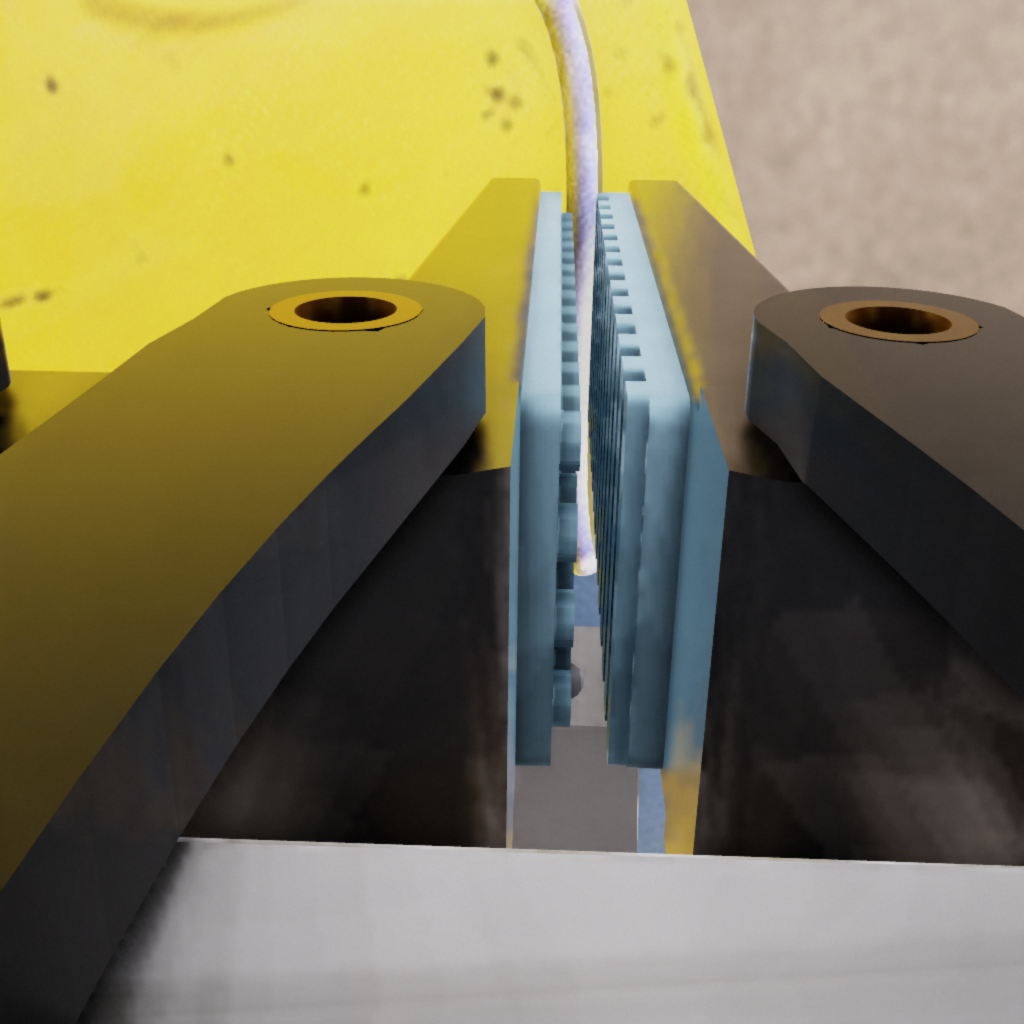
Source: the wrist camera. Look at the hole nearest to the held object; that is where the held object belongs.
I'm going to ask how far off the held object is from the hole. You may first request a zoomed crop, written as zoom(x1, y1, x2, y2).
zoom(290, 290, 920, 920)
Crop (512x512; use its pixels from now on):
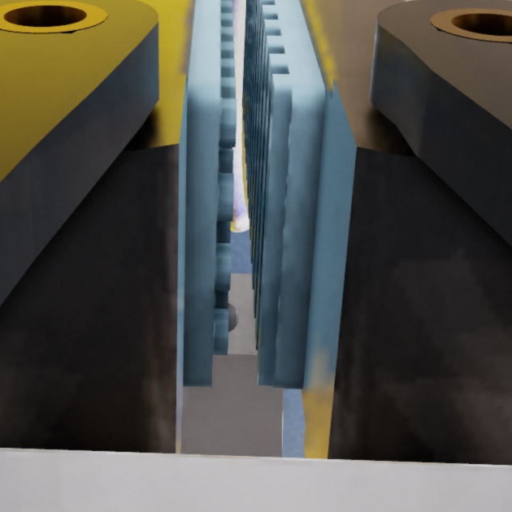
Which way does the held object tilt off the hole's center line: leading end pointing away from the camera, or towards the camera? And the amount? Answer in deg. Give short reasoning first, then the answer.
Leading end at [239, 228]
20 mm back along its center line: [237, 85]
If it were straight, that would be at [236, 100]
The difference has a component of 17.8 px away from the camera
At about 4.36 px/mm, that's 17.8 / 4.36 = 4.1 mm
Its rear end leans asin(4.1 / 20) = 12° that way, so its leading end points towards the camera
Answer: towards, 12°
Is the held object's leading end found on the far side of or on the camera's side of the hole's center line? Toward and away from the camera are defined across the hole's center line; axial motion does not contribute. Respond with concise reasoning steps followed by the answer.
Leading end at [239, 228], hole at [212, 317]
Gap along the axis ≈ 20.3 mm
Pushed straight in, it lands at [242, 336]
Its miss has a component of 20.2 px towards the camera
Scale that way ≈ 4.94 px/mm
Offset = 20.2 / 4.94 = 4.1 mm
Answer: camera's side
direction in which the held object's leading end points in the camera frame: [0.04, 0.90, 0.42]
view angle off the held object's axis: 62°
